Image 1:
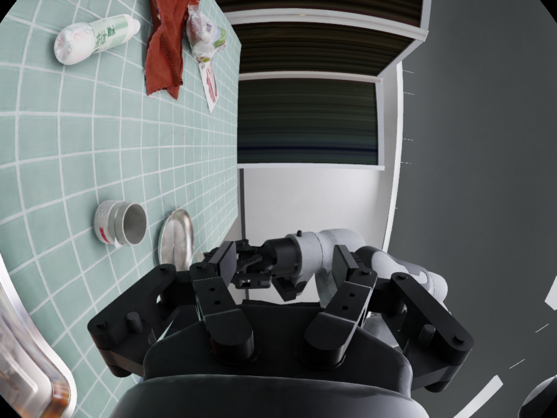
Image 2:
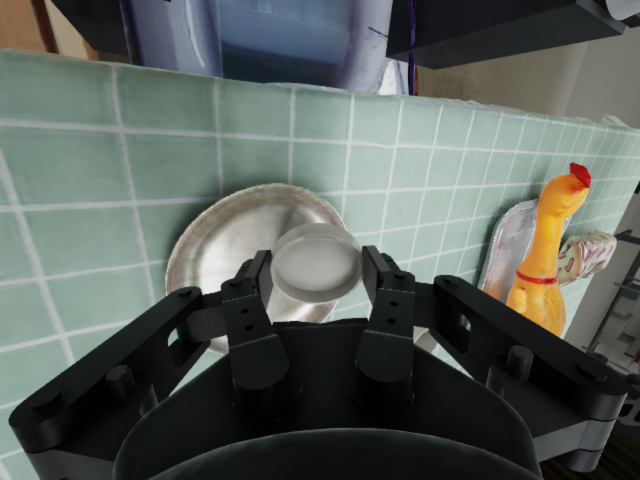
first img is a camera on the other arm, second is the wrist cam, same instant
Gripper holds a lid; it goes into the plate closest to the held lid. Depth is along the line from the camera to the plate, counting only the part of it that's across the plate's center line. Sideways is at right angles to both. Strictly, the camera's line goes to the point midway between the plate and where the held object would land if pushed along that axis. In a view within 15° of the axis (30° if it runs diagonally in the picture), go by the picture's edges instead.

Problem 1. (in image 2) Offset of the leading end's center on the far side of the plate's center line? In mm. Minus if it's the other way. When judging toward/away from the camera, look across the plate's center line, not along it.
-17
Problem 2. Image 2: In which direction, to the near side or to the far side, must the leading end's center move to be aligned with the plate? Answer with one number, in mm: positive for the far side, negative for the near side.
17
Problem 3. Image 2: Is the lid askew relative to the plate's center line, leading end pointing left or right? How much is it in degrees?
right, 29°
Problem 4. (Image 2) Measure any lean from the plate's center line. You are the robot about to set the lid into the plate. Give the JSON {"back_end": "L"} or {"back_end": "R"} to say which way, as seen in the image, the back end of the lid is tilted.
{"back_end": "L"}
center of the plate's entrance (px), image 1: (179, 247)
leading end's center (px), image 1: (201, 267)
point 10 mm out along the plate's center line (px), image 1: (184, 247)
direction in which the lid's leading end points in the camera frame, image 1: [-0.90, 0.33, -0.29]
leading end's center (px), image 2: (317, 259)
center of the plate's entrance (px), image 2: (272, 276)
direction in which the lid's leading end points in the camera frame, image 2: [-0.05, -0.59, 0.81]
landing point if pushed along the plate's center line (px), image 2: (288, 235)
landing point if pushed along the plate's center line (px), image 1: (179, 265)
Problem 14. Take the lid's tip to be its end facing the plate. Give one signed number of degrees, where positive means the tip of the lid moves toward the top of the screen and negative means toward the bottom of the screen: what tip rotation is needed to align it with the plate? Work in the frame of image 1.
25
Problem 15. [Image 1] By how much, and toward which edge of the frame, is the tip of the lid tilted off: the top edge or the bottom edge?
25° toward the bottom edge
